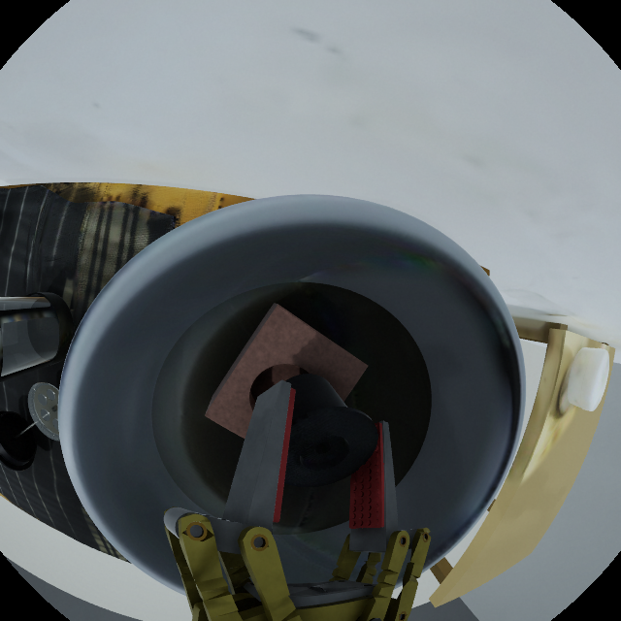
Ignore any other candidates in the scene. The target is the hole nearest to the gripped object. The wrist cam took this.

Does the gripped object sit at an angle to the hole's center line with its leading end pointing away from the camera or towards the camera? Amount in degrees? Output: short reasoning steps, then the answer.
Leading end at (303, 399)
30 mm back along its center line: (317, 433)
If it were straight, that would be at (314, 421)
The difference has a component of 13.3 px away from the camera
At about 1.7 px/mm, that's 13.3 / 1.7 = 7.8 mm
Its back end leans asin(7.8 / 30) = 15° that way, so its leading end points towards the camera
=> towards, 15 degrees
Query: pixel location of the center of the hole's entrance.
(284, 397)
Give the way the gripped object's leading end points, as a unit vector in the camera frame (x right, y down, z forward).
[-0.24, -0.30, 0.92]
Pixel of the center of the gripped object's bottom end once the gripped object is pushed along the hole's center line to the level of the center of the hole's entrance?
(301, 395)
